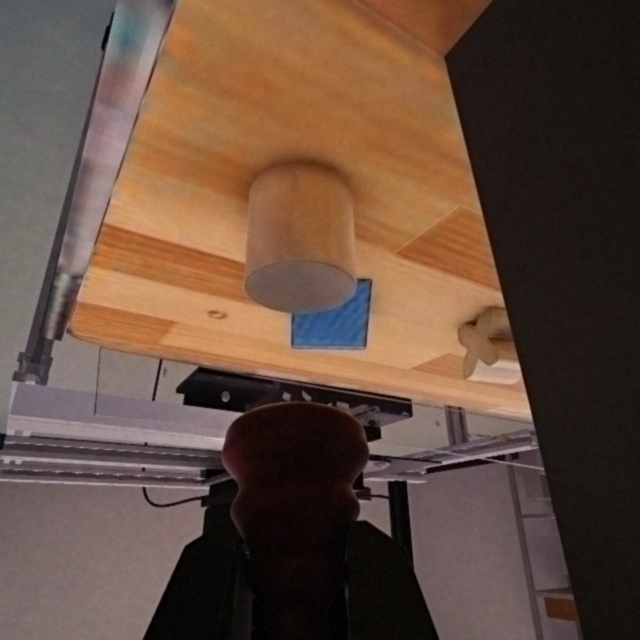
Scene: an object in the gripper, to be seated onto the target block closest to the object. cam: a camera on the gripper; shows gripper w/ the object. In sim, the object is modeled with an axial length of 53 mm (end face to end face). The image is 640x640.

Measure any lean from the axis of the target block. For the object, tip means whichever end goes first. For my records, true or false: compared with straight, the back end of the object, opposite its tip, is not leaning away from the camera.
True

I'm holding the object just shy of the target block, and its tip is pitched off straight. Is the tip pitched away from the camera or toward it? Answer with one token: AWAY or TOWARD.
AWAY

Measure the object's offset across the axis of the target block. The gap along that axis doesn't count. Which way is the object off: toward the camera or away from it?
Away from the camera, 7.0 mm.

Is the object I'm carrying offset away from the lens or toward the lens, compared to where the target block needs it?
It's offset away from the lens.

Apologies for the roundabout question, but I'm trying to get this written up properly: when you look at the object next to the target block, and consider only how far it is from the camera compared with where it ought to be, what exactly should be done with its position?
Move it closer to the camera

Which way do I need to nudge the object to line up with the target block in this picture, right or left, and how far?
Right, 0.9 mm

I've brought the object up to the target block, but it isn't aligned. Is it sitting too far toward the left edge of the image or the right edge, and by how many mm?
The left edge, 0.9 mm

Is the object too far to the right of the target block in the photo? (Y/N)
N
